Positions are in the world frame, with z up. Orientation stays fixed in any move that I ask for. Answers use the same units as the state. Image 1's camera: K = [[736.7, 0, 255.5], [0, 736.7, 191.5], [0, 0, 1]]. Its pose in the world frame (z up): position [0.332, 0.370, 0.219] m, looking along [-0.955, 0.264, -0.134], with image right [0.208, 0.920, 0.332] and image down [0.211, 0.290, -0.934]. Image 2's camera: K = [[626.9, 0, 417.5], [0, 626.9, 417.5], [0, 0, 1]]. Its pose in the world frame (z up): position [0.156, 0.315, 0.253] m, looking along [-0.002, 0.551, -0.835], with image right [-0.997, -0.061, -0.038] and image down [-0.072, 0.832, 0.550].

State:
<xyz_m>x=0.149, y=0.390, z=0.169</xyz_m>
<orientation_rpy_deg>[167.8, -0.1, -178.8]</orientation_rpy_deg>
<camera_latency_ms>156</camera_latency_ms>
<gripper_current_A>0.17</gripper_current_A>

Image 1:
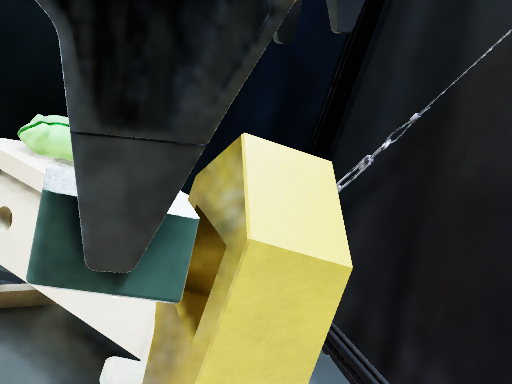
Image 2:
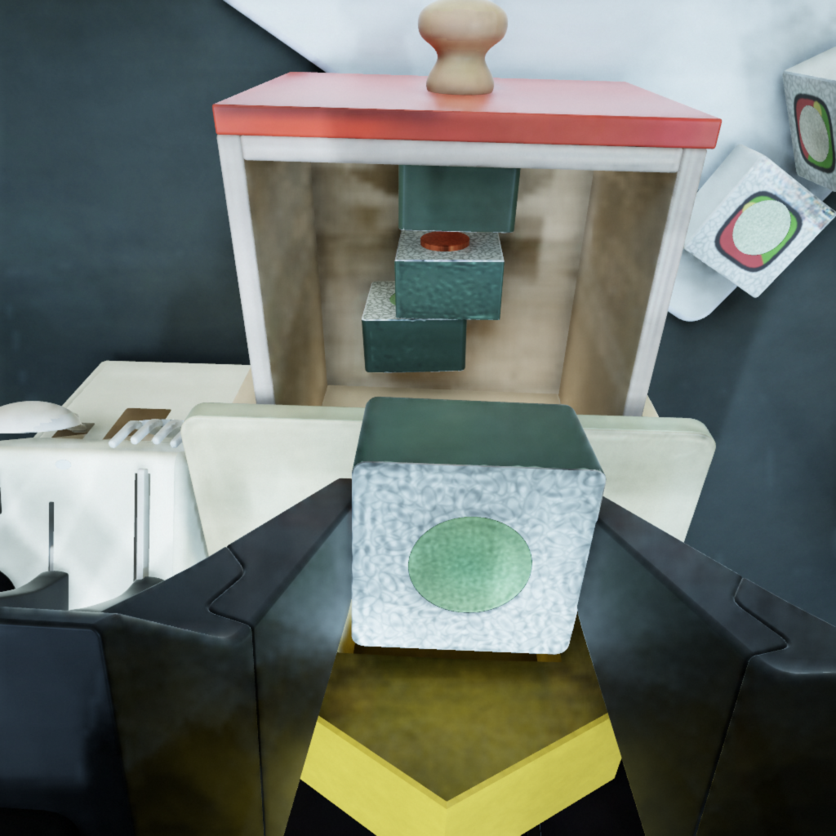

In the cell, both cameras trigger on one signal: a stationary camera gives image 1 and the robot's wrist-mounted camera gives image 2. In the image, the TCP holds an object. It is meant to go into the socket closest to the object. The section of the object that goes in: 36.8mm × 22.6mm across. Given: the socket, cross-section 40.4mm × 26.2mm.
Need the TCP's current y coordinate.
0.390 m
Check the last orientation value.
[167.8, -0.1, -178.8]
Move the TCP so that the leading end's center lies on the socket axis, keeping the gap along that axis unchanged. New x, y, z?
x=0.150, y=0.390, z=0.164
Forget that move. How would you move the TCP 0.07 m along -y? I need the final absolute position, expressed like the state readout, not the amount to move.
x=0.149, y=0.320, z=0.169
